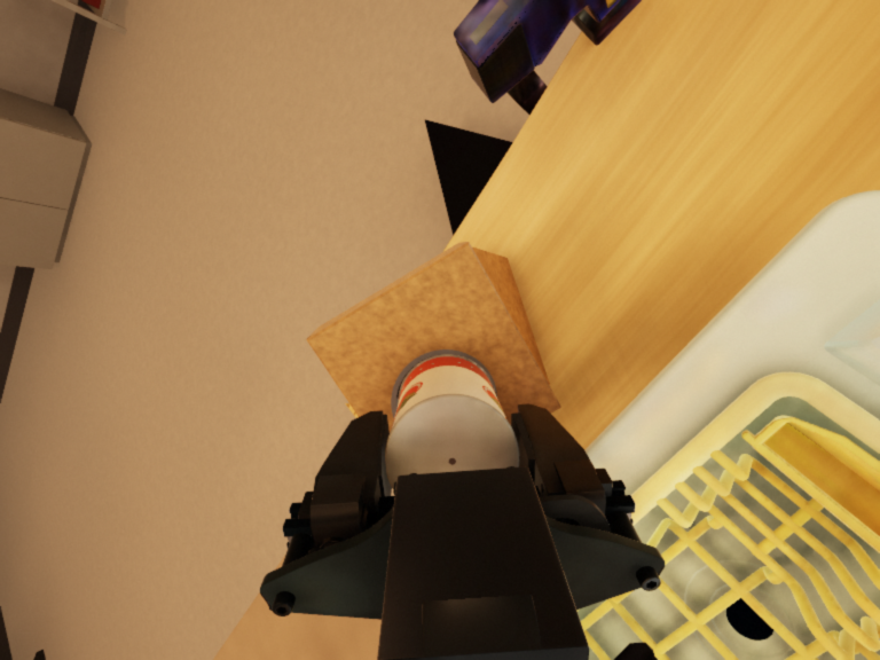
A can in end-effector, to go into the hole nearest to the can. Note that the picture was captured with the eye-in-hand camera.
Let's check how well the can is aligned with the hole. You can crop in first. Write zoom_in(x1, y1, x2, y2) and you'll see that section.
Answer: zoom_in(330, 310, 550, 530)
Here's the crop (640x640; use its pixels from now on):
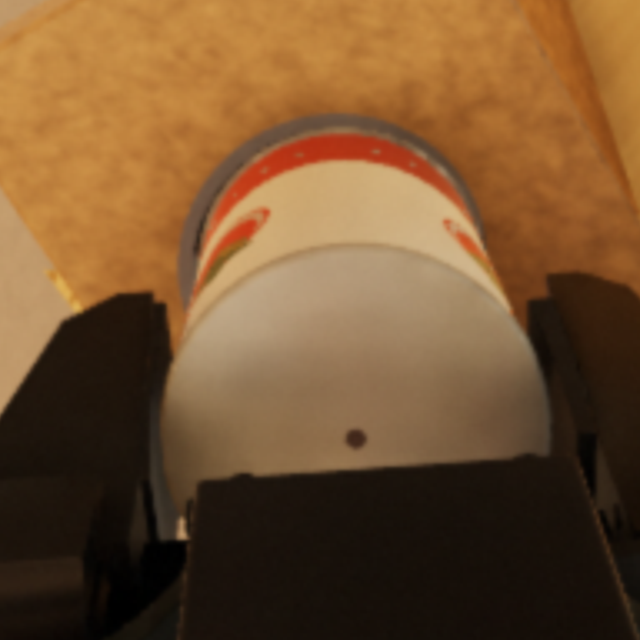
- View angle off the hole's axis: 20°
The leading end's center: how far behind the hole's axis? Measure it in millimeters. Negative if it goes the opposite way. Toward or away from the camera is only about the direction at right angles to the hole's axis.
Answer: -3.0
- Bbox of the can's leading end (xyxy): [198, 127, 484, 400]
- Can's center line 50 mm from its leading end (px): (352, 402)
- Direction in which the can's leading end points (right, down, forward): [-0.01, -0.18, 0.98]
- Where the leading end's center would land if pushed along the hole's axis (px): (335, 247)
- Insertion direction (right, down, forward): [-0.09, -0.18, 0.98]
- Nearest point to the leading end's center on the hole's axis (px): (340, 285)
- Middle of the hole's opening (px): (333, 265)
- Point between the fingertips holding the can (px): (349, 361)
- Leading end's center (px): (341, 266)
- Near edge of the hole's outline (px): (292, 135)
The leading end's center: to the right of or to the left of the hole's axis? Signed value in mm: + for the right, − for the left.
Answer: 1.1
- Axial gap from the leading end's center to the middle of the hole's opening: 9.9 mm
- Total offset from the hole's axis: 3.2 mm
